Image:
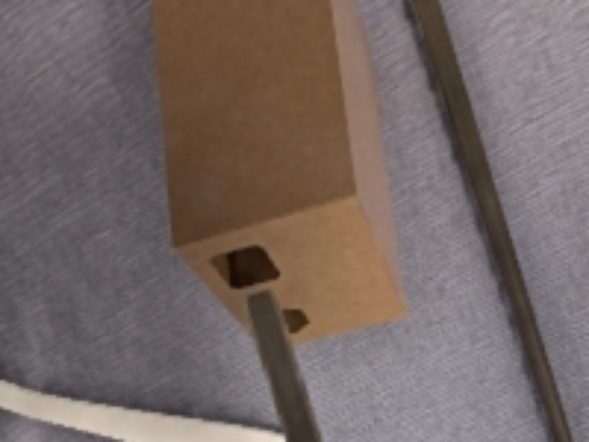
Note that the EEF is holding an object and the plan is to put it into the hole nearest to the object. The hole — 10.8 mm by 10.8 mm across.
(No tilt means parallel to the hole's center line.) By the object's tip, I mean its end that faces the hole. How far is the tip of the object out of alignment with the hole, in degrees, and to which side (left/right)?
10 degrees, left
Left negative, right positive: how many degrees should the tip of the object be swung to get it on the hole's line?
10°
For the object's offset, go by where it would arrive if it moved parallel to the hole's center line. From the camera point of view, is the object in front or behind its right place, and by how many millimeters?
In front, 4.1 mm
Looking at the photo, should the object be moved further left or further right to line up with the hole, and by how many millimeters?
Further left, 1.9 mm
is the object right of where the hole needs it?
yes
